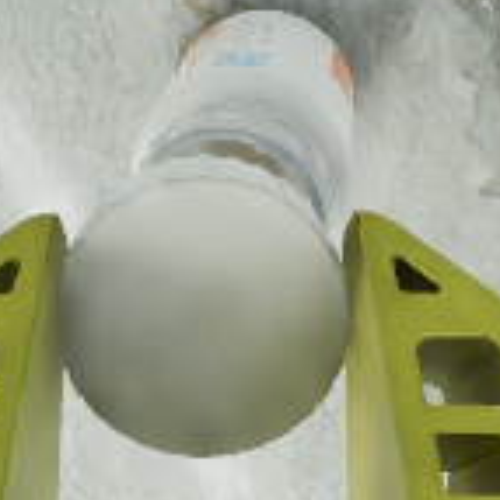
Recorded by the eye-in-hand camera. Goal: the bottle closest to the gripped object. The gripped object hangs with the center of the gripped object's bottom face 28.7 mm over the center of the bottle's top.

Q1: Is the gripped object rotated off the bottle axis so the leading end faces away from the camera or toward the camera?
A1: Away
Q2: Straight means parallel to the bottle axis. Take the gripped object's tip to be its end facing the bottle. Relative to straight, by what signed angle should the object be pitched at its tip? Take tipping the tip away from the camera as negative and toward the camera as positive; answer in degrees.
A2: +13.1°
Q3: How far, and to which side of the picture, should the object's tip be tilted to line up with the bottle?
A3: 5.1° to the right
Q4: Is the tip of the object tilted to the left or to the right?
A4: The tip is tilted to the left.
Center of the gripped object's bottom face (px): (202, 290)
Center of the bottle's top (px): (225, 223)
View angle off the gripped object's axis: 17.4°
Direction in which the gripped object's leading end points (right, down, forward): [0.00, -0.24, 0.97]
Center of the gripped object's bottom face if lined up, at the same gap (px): (201, 301)
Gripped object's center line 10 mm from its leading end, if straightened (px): (192, 323)
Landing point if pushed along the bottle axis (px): (227, 213)
